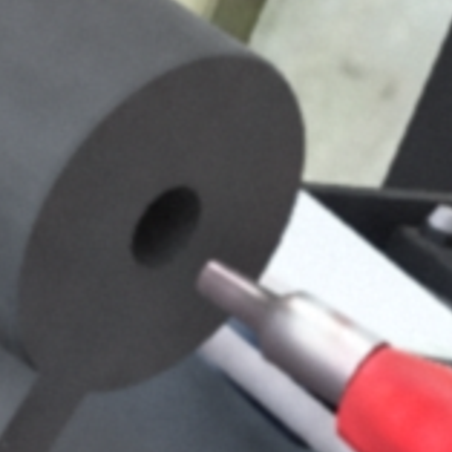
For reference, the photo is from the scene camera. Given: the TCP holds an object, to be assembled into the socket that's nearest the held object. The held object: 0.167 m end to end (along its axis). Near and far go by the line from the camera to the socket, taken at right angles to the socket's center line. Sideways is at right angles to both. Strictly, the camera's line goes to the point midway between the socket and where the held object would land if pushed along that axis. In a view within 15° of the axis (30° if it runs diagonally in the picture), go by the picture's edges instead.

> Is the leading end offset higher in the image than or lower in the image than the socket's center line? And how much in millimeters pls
lower, 1.3 mm
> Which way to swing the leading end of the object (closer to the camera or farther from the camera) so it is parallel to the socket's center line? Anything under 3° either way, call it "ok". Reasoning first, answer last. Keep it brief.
If it were straight, the object would be seen about 55° from end-on
It's seen about 66° from end-on
Its back end leans 66 - 55 = 11° farther from the camera, so its leading end points closer to the camera
Final answer: farther
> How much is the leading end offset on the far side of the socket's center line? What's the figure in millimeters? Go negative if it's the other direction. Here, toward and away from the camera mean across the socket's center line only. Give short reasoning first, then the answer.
Leading end at x=207, y=275, socket at x=166, y=227
Gap along the axis ≈ 3.5 mm
Pushed straight in, it lands at x=178, y=255
Its miss has a component of 26.6 px farther from the camera
Scale that way ≈ 7.08 px/mm
Offset = 26.6 / 7.08 = 3.8 mm
Final answer: 3.8
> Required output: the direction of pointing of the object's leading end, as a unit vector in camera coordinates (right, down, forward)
[-0.80, -0.48, 0.36]
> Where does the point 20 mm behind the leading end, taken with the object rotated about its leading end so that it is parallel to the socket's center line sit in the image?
x=375, y=397
